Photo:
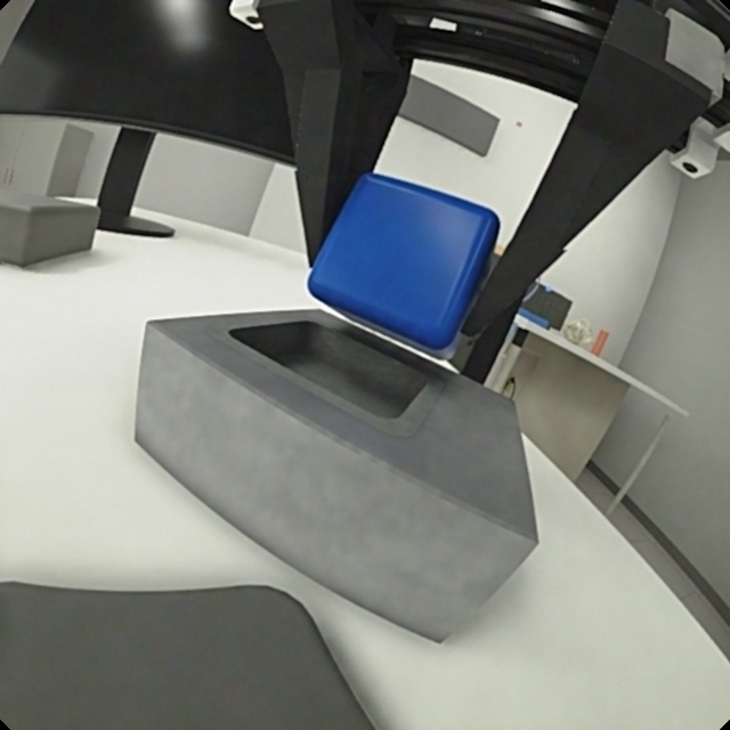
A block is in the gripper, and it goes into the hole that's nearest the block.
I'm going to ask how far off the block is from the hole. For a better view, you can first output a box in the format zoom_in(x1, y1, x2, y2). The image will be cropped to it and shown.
zoom_in(160, 190, 560, 590)
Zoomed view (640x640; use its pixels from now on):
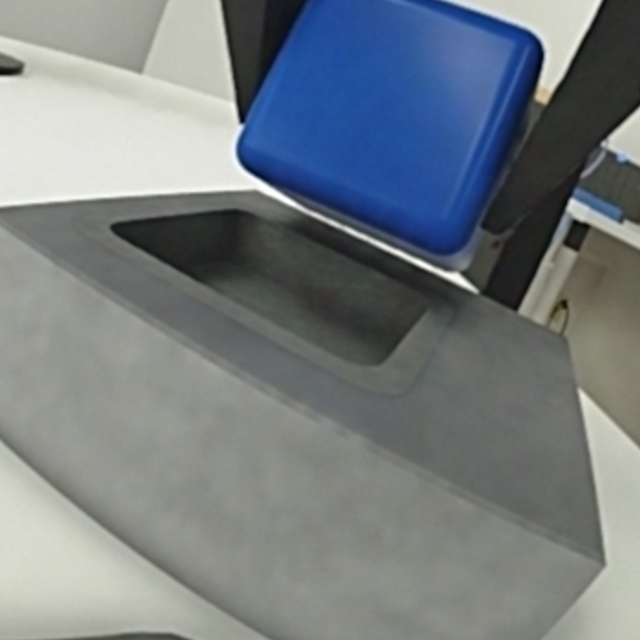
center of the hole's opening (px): [288, 267]
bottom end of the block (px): [357, 227]
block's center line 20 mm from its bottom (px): [402, 130]
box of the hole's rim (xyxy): [95, 207, 435, 375]
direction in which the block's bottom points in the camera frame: [-0.42, 0.91, 0.05]
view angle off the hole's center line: 73 deg
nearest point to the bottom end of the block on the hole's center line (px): [302, 231]
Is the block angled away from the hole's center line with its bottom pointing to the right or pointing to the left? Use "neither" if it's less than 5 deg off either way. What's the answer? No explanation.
neither
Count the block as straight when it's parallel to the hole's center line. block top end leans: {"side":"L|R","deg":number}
{"side":"R","deg":3}
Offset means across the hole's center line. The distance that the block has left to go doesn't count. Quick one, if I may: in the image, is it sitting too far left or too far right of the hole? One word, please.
right
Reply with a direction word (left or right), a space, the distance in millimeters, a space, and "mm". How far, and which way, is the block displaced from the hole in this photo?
right 8.2 mm
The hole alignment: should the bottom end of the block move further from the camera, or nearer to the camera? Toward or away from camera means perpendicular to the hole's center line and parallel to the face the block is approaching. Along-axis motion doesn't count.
nearer
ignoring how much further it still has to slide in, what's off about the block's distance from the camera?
it's too far
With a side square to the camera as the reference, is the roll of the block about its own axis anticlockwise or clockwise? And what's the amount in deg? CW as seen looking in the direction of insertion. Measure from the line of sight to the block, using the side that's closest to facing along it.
clockwise, 14 deg
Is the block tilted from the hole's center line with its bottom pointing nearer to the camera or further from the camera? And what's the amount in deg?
nearer, 14 deg
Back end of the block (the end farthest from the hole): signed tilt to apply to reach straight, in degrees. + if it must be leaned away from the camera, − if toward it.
-14°
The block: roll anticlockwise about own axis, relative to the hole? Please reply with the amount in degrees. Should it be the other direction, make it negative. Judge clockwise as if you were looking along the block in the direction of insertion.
0
